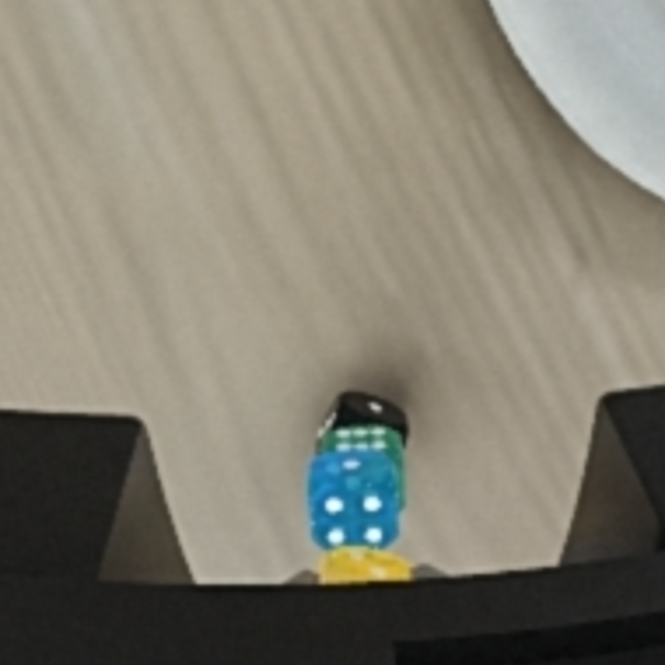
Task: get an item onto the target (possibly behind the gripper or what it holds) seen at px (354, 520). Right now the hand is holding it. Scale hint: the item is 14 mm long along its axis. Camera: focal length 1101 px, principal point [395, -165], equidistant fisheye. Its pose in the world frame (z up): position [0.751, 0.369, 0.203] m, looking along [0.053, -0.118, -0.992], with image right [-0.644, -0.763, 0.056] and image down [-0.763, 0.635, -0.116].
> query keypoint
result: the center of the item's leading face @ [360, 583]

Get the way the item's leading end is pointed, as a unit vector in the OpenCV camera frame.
[-0.06, 0.11, 0.99]
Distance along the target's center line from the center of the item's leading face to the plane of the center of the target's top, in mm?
15.6 mm
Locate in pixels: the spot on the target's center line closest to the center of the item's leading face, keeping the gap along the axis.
[356, 569]
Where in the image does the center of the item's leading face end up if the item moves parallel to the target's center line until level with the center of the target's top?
[357, 533]
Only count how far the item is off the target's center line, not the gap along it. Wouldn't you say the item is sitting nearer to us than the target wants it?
No
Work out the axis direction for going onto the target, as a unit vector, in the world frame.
[0.00, 0.00, -1.00]
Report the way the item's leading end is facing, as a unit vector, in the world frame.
[0.01, 0.00, -1.00]
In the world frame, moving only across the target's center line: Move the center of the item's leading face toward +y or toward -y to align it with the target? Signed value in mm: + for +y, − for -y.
-1.3
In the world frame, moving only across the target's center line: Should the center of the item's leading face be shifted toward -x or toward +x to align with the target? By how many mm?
+x, 2.2 mm
